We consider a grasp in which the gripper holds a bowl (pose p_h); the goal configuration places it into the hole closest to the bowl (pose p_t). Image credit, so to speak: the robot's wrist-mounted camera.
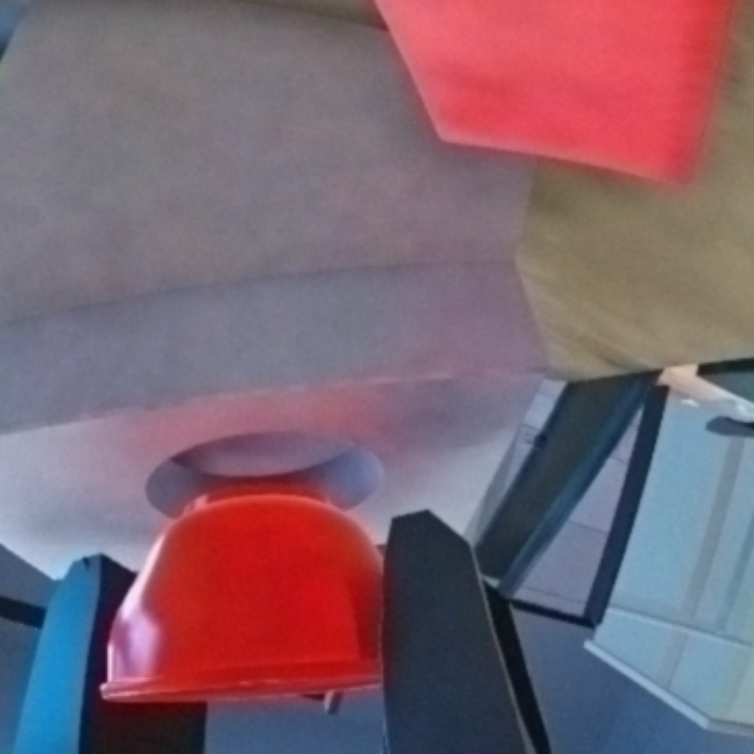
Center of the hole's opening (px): [265, 488]
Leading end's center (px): [257, 510]
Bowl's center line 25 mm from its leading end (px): [269, 678]
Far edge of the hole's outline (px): [267, 529]
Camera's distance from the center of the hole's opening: 10.6 cm
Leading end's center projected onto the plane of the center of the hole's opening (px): [254, 471]
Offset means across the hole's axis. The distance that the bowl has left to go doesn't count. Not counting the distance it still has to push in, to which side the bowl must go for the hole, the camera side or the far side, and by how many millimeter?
To the far side, 6.8 mm.
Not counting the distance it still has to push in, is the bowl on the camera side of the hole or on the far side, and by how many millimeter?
On the camera side, 6.8 mm.
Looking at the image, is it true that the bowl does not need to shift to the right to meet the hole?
No
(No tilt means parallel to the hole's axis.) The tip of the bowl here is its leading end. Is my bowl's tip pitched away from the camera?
No.
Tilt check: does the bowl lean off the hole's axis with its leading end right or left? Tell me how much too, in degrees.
Right, 1°
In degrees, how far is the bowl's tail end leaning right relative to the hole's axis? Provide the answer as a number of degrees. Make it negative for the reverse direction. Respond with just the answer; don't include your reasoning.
-1
